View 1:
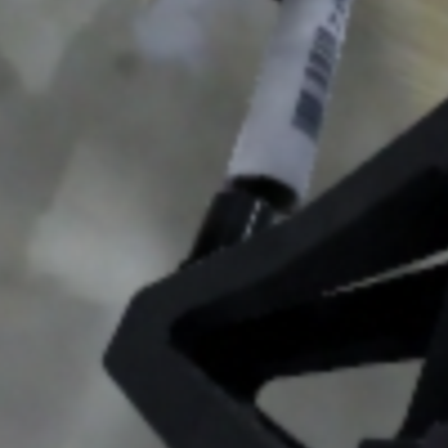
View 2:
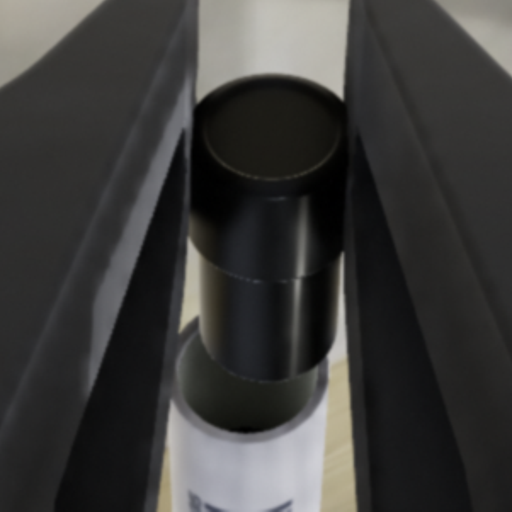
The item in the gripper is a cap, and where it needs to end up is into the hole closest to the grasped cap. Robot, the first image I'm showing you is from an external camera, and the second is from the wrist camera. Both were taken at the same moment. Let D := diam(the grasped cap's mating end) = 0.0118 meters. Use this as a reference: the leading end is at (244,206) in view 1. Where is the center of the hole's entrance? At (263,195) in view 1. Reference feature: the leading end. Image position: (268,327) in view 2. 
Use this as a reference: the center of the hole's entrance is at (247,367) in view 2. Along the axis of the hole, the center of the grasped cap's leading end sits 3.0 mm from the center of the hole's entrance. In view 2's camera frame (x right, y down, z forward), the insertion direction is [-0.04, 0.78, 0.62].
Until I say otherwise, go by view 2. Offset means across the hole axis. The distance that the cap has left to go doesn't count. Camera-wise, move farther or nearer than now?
Nearer
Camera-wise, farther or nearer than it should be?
Farther
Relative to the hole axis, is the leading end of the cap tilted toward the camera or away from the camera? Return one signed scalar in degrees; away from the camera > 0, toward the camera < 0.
-4
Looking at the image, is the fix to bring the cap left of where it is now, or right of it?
The fix is to bring it left.
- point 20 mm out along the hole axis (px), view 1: (232,298)
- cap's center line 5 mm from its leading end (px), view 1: (235,231)
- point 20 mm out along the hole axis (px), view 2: (249,221)
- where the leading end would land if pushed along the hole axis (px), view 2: (268,348)
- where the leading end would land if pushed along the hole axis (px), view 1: (248,191)
